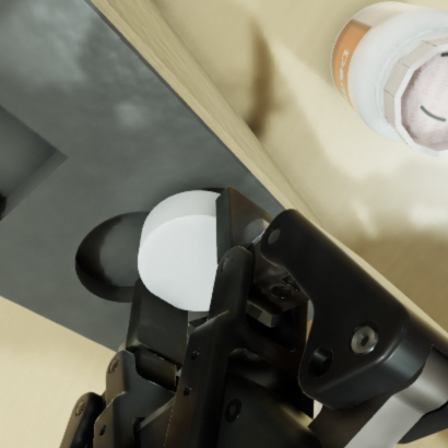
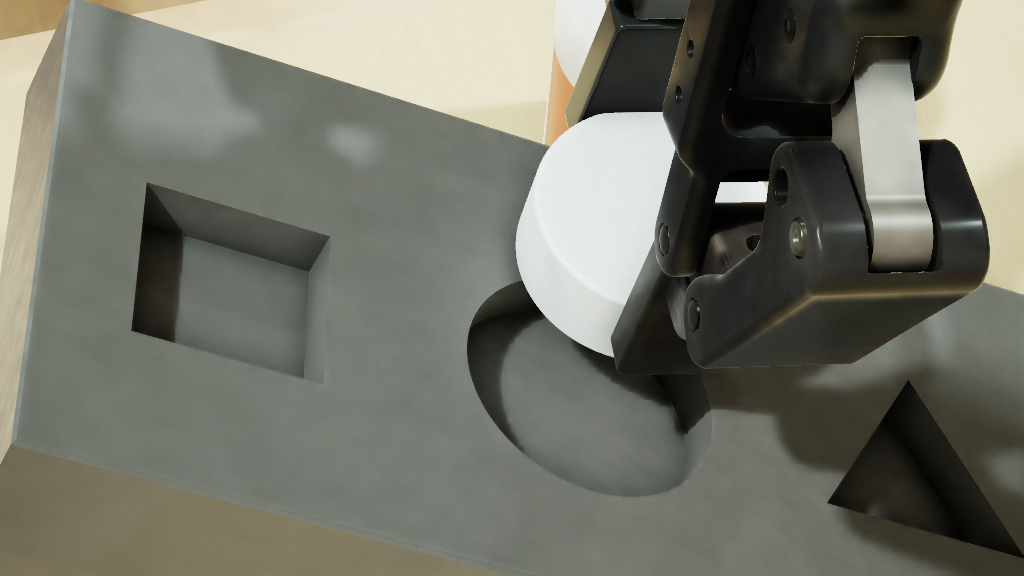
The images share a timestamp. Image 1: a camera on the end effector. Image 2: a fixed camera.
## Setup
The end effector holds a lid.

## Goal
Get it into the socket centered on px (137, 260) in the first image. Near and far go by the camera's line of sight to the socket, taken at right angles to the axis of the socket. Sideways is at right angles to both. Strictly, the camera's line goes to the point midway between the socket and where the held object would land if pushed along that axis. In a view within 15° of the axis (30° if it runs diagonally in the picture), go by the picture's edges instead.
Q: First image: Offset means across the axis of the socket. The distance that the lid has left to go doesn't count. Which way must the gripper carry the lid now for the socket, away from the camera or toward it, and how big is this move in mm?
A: Away from the camera, 7.0 mm.

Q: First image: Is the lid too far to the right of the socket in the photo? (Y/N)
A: Y

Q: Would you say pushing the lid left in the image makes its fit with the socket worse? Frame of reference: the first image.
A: No

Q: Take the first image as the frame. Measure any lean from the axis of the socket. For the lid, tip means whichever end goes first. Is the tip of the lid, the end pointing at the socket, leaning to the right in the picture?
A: Yes

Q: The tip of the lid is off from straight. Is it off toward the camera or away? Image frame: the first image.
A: away

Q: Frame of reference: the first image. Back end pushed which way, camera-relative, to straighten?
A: Away from the camera.
